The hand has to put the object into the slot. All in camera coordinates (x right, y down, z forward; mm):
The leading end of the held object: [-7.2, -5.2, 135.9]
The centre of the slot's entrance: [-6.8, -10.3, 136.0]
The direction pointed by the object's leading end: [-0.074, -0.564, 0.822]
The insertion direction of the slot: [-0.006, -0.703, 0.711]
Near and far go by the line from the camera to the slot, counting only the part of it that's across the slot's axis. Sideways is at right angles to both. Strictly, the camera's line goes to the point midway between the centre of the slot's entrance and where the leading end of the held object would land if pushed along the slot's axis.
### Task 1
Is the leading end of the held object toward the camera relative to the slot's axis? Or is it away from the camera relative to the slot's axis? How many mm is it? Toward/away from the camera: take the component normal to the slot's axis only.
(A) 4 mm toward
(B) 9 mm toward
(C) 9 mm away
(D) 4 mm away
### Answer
D
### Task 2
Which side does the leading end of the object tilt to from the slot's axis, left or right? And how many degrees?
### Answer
3° left
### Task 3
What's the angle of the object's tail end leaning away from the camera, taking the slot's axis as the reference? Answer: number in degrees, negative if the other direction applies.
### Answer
-10
